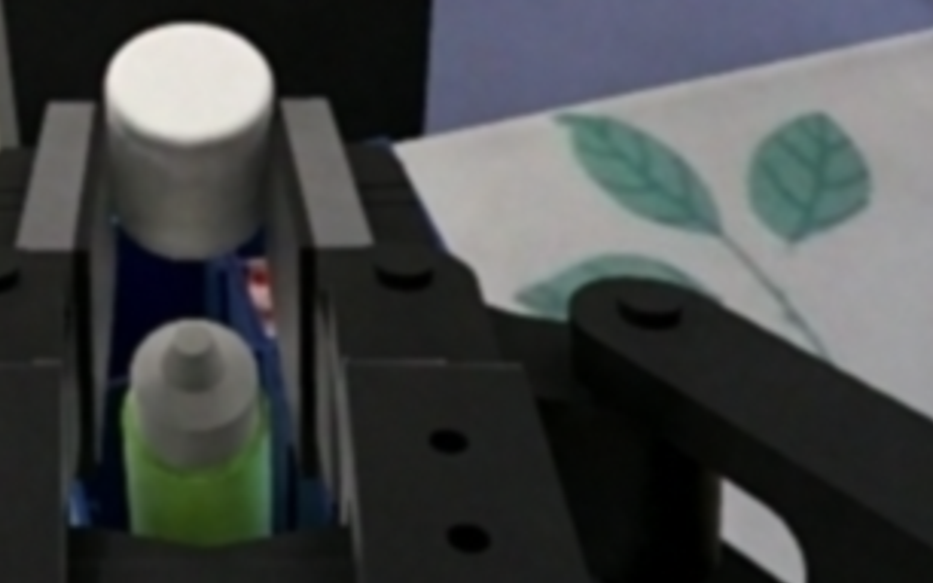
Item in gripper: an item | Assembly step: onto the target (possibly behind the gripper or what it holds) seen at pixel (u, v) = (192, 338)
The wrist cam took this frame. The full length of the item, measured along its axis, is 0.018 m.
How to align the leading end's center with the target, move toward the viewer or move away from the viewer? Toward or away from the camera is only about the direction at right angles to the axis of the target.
Toward
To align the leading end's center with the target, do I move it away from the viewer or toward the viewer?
Toward
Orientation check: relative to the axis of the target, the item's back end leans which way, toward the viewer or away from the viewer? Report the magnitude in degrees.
Toward, 1°
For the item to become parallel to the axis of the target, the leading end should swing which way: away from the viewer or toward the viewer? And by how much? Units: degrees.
Toward, 1°
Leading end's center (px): [189, 196]
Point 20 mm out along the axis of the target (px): [186, 219]
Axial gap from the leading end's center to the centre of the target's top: 19.5 mm
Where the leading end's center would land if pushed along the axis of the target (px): [195, 312]
